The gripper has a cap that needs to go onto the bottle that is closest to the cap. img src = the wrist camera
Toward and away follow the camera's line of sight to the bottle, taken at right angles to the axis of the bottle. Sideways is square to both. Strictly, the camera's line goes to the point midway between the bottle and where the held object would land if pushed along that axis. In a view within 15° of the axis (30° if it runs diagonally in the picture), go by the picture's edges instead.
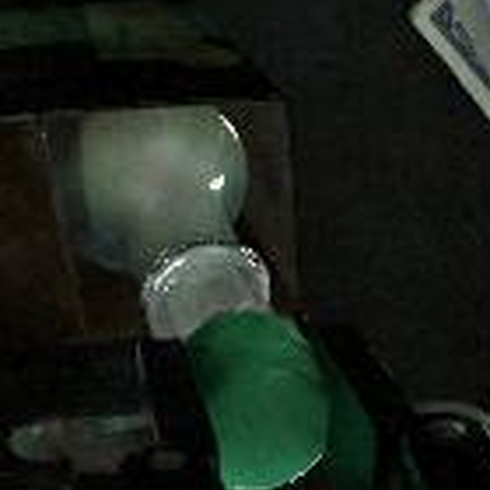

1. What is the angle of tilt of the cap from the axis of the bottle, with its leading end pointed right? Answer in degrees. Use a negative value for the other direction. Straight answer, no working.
4

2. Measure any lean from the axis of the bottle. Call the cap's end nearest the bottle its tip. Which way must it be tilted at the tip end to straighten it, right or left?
left

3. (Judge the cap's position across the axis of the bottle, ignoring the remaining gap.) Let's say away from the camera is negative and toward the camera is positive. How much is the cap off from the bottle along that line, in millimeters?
+4.1 mm

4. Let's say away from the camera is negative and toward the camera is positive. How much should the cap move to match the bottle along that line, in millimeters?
-4.1 mm
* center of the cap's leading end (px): (241, 372)
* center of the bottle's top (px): (228, 347)
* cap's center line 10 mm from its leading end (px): (252, 405)
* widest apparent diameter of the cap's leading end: 143 px
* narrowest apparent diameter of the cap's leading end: 117 px
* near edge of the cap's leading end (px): (216, 317)
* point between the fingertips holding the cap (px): (246, 385)
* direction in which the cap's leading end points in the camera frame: [-0.03, -0.43, 0.90]
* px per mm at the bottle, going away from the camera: 4.1
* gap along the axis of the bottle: 1.26 cm
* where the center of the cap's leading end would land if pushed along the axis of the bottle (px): (222, 331)
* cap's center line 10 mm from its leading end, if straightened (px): (258, 408)
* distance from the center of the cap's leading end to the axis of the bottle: 0.41 cm
